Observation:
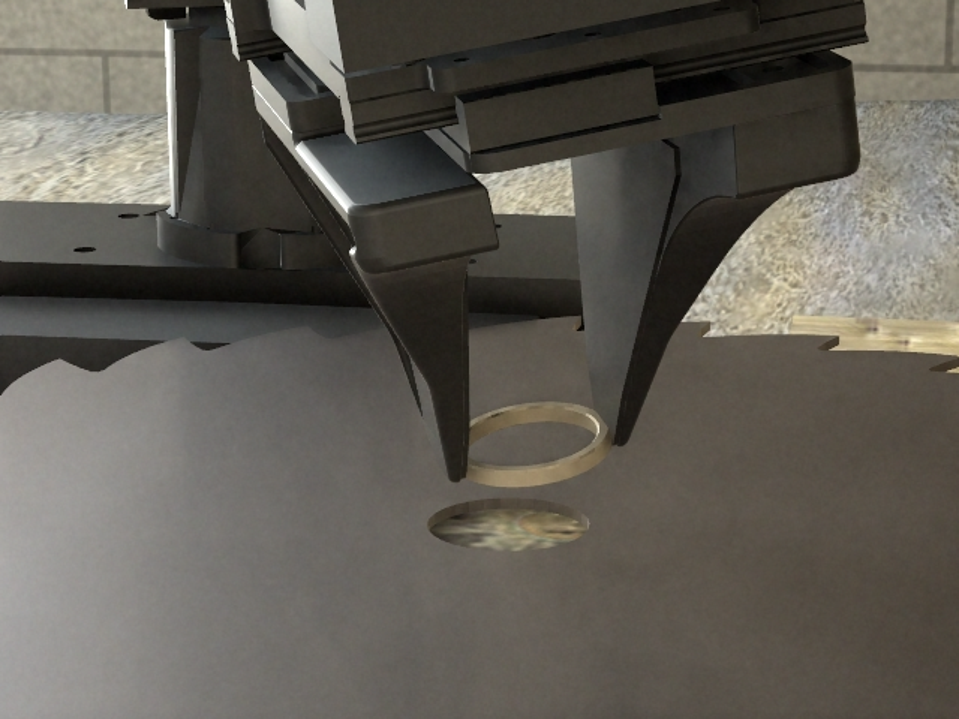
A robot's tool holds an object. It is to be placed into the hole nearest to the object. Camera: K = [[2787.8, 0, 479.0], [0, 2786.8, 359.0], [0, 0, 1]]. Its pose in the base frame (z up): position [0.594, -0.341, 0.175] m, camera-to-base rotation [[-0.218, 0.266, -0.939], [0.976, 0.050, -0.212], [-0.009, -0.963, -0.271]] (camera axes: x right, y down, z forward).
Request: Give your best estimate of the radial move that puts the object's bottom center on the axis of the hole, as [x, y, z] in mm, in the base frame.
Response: [5.2, -3.5, 0.0]
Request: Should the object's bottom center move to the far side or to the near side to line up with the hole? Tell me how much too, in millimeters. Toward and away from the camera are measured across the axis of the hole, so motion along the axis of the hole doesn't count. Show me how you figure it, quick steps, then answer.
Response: Bottom at [531, 451], hole at [508, 523]
Gap along the axis ≈ 12.8 mm
Pushed straight in, it lands at [532, 516]
Its miss has a component of 7.5 px to the far side
Scale that way ≈ 1.73 px/mm
Offset = 7.5 / 1.73 = 4.3 mm
Answer: 4.3 mm to the near side
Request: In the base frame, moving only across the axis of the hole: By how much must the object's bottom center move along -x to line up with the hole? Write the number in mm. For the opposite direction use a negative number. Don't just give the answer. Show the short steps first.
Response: Move right ≈ -4.5 mm, along [-0.21, 0.98, 0.00]
Move to the far side ≈ -4.3 mm, along [-0.98, -0.21, 0.00]
x: -4.5 × -0.21 + -4.3 × -0.98 = 5.2 mm
Answer: -5.2
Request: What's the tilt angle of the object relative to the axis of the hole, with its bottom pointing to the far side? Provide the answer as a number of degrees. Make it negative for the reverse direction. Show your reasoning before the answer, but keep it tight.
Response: If it were straight, the object would be seen about 72° from end-on
It's seen about 65° from end-on
Its top leans 72 - 65 = 7° to the near side, so its bottom points to the far side
Answer: +7
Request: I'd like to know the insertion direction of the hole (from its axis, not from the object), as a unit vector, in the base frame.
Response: [0.00, 0.00, -1.00]
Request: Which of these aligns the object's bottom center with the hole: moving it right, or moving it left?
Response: left
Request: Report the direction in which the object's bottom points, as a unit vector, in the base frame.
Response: [-0.15, 0.09, -0.98]
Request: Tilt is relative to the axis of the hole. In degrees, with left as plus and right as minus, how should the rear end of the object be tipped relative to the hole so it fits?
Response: -7°
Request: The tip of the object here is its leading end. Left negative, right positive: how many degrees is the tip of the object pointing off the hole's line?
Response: 7°
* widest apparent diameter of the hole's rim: 162 px
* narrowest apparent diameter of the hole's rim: 52 px
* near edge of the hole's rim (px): [508, 551]
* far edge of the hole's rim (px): [508, 497]
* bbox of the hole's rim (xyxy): [427, 498, 589, 550]
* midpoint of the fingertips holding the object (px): [536, 455]
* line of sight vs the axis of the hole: 71°
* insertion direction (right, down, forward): [0.01, 0.96, 0.27]
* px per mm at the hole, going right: 5.3
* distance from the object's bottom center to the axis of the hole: 6.3 mm
